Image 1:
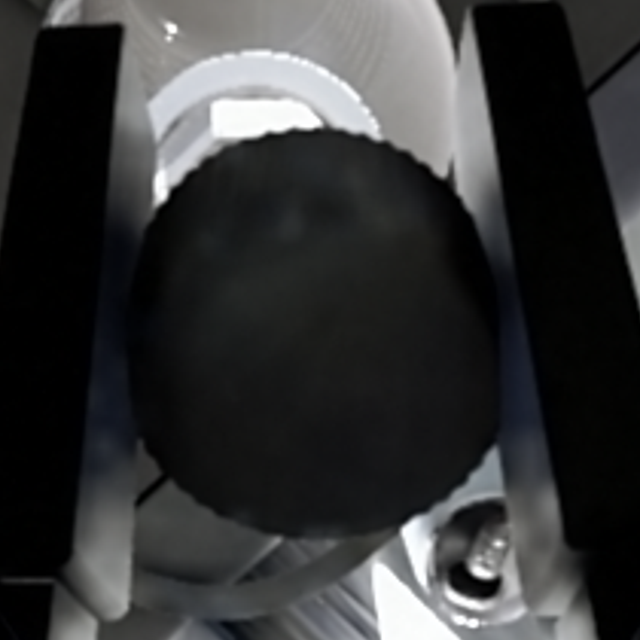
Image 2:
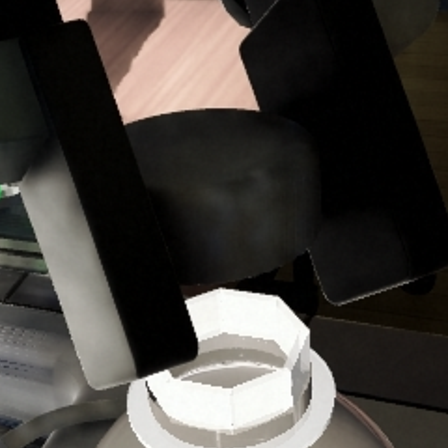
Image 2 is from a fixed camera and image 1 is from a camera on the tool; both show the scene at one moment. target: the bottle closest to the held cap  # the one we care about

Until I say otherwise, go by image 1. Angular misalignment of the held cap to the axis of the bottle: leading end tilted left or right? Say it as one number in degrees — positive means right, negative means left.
4.8
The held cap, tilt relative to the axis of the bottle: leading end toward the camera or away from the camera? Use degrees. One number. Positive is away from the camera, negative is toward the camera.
-5.3
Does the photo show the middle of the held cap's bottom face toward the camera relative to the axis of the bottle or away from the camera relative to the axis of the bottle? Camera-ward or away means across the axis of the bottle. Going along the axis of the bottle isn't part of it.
Toward
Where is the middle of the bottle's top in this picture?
[257, 229]
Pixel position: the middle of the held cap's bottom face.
[312, 290]
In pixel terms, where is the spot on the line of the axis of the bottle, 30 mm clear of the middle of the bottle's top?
[274, 397]
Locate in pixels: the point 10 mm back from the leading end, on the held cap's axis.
[315, 369]
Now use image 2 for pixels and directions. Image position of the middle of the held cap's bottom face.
[202, 230]
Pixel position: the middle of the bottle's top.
[224, 338]
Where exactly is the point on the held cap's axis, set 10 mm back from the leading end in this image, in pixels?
[196, 155]
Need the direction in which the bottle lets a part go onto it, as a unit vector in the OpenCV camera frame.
[0.13, 0.77, 0.62]
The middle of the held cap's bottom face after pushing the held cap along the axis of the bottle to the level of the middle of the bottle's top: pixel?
[217, 364]
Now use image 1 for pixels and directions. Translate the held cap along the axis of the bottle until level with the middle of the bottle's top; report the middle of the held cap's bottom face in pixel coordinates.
[291, 185]
